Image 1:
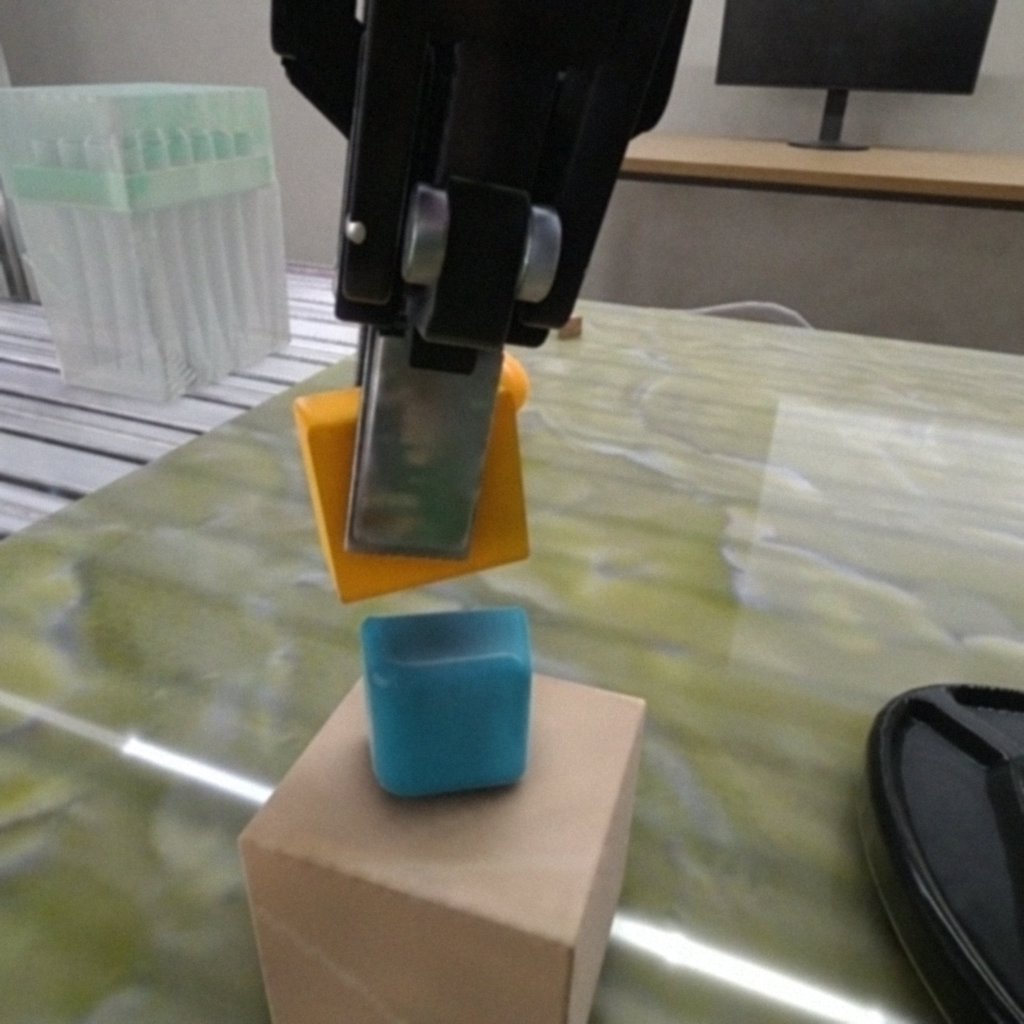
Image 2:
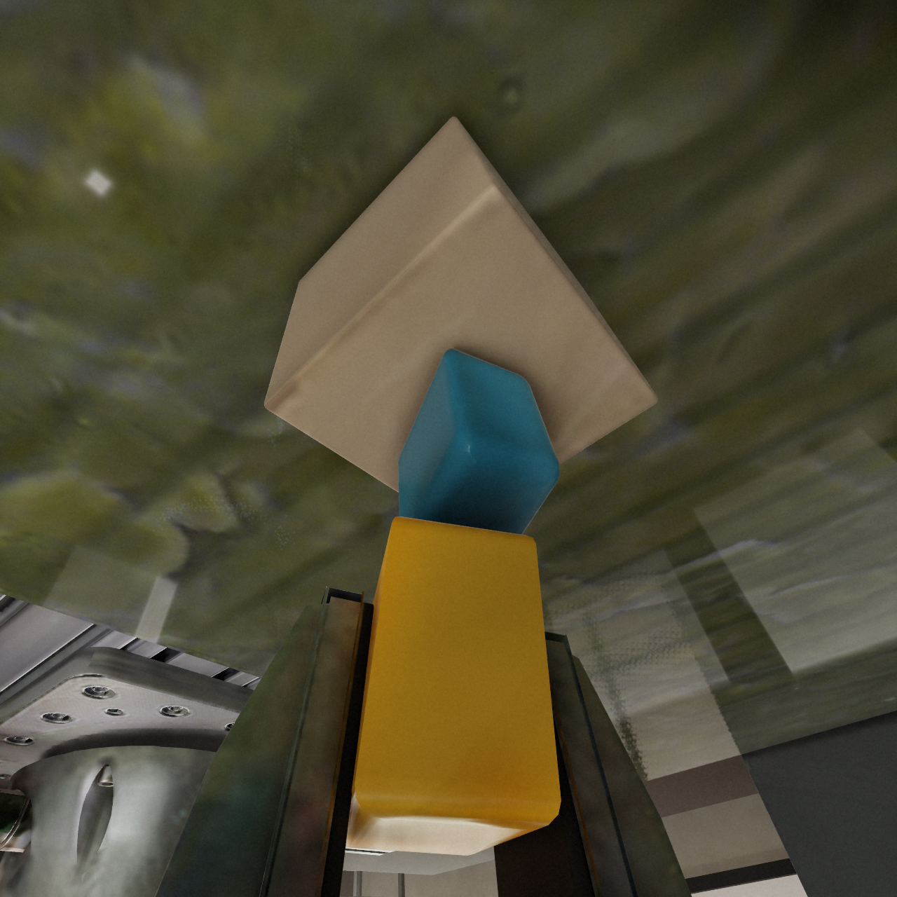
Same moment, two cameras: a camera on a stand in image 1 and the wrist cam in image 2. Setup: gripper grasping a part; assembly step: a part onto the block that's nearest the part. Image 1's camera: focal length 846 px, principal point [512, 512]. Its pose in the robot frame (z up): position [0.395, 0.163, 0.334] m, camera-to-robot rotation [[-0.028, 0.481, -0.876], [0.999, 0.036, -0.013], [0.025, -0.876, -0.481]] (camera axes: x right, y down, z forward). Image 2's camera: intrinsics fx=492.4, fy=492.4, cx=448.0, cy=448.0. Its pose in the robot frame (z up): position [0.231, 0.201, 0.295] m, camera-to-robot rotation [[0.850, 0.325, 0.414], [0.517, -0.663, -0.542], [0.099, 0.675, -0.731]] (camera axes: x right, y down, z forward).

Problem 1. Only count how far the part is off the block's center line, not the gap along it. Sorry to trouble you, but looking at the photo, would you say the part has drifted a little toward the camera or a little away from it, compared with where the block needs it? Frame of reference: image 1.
away
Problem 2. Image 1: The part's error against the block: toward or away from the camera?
Away
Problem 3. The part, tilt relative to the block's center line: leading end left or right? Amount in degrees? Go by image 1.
6.5° right
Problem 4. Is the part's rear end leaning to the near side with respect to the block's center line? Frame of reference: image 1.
no
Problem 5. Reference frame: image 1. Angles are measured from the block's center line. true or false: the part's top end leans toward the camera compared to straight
false
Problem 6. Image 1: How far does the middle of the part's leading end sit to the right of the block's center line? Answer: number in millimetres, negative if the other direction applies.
-3.8
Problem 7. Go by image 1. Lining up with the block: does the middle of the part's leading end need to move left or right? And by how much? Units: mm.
3.8 mm right
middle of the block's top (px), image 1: [448, 637]
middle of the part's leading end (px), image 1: [425, 562]
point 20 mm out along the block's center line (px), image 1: [447, 539]
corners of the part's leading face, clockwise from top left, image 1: [326, 561], [496, 522], [531, 563], [341, 609]
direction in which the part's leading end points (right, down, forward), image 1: [0.10, 0.91, 0.40]
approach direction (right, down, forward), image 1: [-0.03, 0.88, 0.48]
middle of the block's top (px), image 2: [483, 519]
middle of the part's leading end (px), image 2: [439, 580]
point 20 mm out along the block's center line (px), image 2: [505, 630]
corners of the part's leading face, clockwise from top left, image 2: [387, 508], [533, 529], [477, 631], [369, 618]
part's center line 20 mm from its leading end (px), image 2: [431, 724]
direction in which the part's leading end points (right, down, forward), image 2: [0.04, -0.72, 0.69]
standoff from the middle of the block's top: 10.9 mm
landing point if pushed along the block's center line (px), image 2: [434, 524]
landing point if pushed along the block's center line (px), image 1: [427, 612]
